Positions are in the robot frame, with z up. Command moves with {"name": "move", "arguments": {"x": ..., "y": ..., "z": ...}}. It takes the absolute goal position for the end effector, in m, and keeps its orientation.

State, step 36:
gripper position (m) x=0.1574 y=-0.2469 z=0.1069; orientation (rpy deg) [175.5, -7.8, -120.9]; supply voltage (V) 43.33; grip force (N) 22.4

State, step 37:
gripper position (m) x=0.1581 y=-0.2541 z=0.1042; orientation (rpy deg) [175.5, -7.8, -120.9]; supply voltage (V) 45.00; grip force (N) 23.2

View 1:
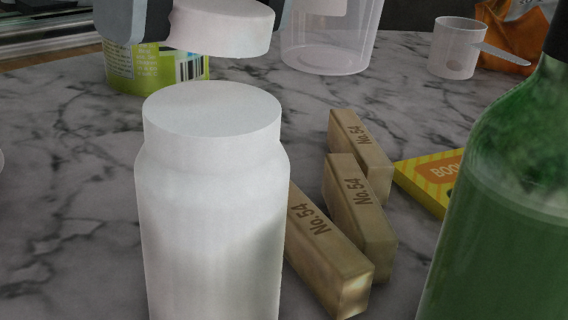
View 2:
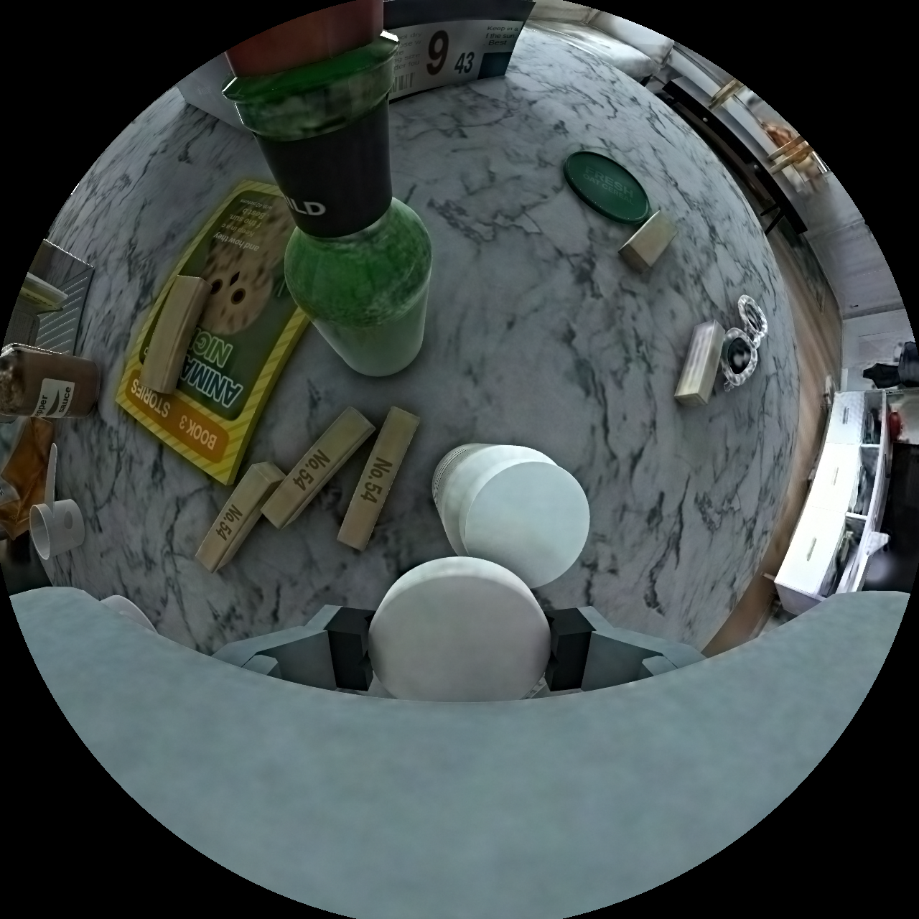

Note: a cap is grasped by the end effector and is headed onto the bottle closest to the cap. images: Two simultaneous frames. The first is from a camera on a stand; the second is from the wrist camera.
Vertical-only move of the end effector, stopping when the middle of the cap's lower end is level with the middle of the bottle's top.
{"name": "move", "arguments": {"x": 0.1581, "y": -0.2541, "z": 0.0940}}

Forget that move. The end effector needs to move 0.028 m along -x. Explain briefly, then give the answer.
Now at x=0.1581 y=-0.2541 z=0.1042
Move by x=-0.0280 y=0.0000 z=0.0000
x: 0.1581 - 0.0280 = 0.1301
y: -0.2541 + 0.0000 = -0.2541
z: 0.1042 + 0.0000 = 0.1042
So: {"name": "move", "arguments": {"x": 0.1301, "y": -0.2541, "z": 0.1042}}
